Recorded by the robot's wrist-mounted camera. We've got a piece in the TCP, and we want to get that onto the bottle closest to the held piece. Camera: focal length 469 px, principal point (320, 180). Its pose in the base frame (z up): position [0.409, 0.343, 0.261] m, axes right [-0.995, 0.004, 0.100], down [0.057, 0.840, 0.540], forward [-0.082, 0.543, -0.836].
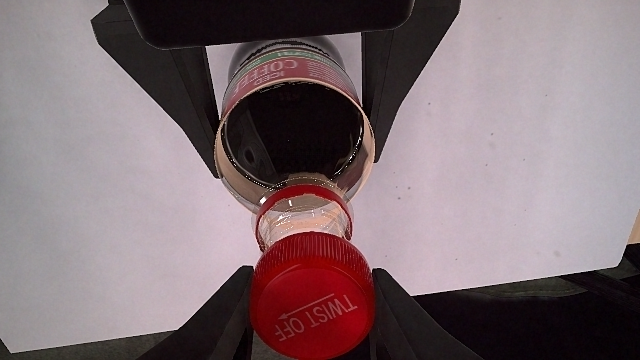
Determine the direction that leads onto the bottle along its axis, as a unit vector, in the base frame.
[0.00, 0.00, -1.00]
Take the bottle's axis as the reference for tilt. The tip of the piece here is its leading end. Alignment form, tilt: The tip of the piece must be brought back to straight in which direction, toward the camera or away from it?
The tip must be brought back 10° toward the camera.
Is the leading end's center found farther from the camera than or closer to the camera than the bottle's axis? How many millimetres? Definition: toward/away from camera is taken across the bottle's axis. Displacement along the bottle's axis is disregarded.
7 mm closer
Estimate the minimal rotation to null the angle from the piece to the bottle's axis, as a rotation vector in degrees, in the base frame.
[-10, -5, 0]
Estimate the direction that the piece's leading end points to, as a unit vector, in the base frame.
[-0.09, 0.17, -0.98]
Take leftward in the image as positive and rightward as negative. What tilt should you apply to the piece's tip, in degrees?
4°
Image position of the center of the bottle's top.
(307, 257)
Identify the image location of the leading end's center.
(312, 282)
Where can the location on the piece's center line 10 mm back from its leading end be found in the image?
(312, 308)
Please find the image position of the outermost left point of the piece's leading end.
(253, 287)
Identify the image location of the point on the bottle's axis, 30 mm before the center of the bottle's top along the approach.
(317, 344)
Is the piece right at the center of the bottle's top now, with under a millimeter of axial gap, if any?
no
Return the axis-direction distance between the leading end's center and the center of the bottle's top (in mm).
17
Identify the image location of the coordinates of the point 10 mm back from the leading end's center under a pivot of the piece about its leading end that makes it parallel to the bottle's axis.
(316, 313)
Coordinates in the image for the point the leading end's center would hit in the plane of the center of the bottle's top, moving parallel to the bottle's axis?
(307, 239)
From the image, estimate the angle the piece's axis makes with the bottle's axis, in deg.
11
